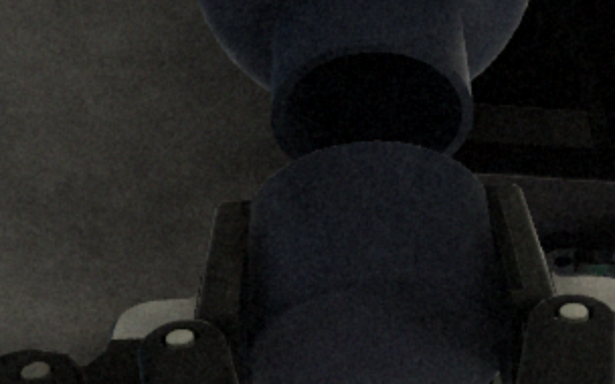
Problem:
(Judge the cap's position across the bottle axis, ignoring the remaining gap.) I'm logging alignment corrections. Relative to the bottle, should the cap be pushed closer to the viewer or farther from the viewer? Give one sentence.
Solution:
It should be pushed closer to the viewer.

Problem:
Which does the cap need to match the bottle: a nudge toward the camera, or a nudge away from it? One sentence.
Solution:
It needs a nudge toward the camera.

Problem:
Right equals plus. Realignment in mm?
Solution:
1.4 mm

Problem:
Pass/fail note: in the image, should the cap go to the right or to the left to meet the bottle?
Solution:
To the right

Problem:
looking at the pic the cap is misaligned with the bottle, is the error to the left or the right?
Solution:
to the left
